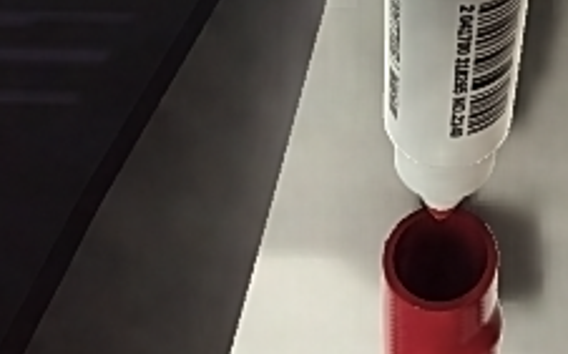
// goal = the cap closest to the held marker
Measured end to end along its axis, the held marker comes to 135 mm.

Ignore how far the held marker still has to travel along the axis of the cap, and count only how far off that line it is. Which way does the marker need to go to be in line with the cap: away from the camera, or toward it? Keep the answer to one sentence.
It needs to go toward the camera.

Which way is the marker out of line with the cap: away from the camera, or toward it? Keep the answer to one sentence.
It is out of line away from the camera.

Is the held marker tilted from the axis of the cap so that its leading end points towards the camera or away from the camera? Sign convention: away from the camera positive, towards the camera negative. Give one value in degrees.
0.7

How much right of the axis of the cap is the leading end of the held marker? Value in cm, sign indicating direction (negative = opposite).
-0.03

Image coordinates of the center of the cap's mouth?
(440, 256)

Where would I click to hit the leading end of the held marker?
(440, 214)

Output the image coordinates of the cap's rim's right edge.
(488, 257)

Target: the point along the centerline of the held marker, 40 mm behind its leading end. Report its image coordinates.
(454, 29)

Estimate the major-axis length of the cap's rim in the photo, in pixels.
95 px

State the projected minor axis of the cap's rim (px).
88 px

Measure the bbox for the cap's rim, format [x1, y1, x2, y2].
[393, 213, 487, 301]

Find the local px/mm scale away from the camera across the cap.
7.3

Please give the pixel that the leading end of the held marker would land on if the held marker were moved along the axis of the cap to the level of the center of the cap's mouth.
(439, 240)
